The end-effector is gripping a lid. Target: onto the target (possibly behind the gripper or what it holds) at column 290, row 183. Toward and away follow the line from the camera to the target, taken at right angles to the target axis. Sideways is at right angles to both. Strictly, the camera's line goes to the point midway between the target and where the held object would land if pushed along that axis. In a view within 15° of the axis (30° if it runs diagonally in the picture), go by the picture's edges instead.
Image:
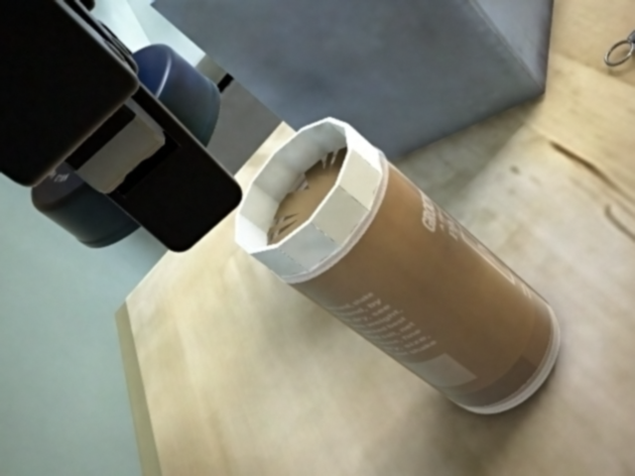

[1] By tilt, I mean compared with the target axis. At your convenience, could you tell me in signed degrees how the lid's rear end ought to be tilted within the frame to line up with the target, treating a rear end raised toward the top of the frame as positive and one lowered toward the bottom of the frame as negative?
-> -2°
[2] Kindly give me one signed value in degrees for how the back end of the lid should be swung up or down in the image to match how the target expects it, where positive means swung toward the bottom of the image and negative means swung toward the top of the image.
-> +2°
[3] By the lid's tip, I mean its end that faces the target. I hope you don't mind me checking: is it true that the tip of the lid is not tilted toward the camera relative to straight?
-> Yes
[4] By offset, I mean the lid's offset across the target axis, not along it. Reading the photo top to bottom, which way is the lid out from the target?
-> Toward the bottom
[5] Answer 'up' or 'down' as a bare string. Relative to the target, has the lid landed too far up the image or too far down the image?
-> down
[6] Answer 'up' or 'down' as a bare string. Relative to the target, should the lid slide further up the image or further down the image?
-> up
